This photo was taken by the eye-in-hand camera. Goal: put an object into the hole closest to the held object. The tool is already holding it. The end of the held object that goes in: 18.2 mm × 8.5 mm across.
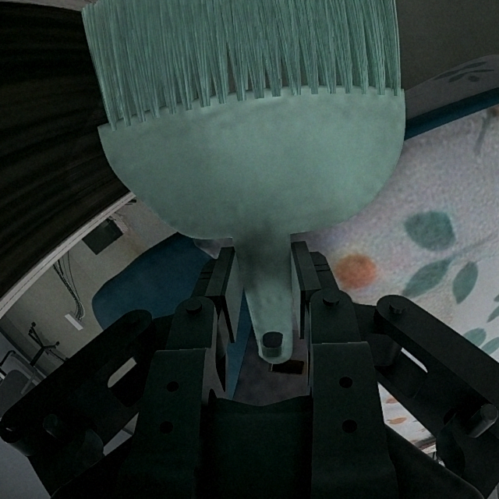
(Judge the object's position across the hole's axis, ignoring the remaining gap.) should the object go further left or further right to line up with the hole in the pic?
further right
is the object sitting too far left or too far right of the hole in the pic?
too far left
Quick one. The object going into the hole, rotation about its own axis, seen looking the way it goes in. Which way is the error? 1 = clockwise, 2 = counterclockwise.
2
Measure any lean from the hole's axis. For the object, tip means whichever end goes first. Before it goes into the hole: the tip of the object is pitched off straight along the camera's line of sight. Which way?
Toward the lens
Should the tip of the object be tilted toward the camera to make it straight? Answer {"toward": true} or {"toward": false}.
{"toward": false}
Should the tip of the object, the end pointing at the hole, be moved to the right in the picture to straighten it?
No
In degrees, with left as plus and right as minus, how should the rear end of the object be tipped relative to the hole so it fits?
-8°
